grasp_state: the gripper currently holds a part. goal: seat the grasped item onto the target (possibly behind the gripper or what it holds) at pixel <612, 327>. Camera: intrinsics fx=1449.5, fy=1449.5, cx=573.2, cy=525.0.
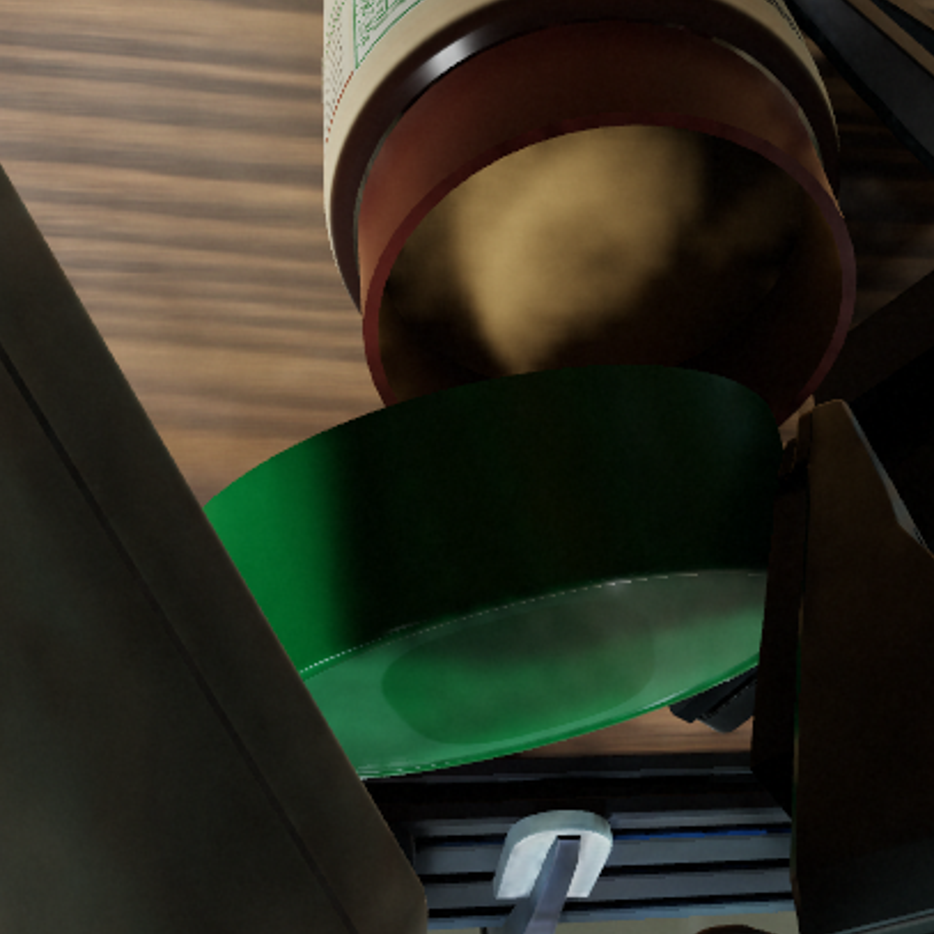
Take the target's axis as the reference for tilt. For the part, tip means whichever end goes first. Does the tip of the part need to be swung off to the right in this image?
Yes.
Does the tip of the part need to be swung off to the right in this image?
Yes.
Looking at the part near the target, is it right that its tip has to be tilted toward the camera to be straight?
No
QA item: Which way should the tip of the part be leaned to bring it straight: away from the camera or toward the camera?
The tip should be leaned 22° away from the camera.
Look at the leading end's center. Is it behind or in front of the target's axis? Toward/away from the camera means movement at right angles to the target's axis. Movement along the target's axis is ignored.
Behind
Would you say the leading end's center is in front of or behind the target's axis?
Behind
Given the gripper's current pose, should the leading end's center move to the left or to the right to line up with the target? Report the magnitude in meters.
Right, 0.018 m
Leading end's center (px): (484, 513)
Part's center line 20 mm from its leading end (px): (527, 683)
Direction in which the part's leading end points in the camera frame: [-0.25, -0.91, 0.33]
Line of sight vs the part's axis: 69°
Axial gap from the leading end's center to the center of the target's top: 0.022 m
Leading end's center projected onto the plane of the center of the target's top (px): (468, 379)
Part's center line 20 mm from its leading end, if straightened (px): (501, 657)
